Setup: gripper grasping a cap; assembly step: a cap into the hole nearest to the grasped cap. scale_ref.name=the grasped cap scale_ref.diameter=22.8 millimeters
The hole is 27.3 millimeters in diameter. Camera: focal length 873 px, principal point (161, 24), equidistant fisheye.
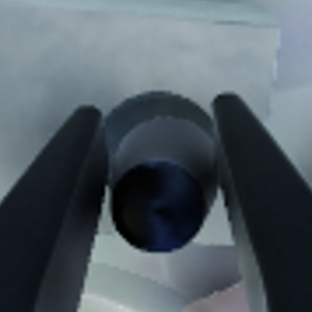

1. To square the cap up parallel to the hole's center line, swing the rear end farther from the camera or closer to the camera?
farther

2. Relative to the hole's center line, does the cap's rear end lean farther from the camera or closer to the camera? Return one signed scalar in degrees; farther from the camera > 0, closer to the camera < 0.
-8
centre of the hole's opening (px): (158, 152)

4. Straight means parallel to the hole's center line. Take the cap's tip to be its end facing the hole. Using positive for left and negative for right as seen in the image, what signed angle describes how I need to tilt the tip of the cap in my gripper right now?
2°

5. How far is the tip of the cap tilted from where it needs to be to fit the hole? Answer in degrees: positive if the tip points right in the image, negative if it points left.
+2°

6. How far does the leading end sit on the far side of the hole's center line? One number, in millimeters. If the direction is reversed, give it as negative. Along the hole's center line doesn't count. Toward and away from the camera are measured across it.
+1.9

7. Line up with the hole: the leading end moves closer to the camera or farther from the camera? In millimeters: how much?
1.9 mm closer
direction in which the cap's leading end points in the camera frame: [0.06, -0.02, 1.00]
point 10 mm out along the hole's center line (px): (157, 167)
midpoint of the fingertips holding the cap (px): (160, 150)
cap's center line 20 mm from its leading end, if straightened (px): (166, 203)

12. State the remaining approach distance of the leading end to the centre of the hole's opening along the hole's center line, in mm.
Unclear at this size: about 0 to 10 mm. A closer look would help.
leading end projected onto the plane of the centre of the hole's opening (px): (168, 161)
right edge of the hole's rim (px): (221, 156)
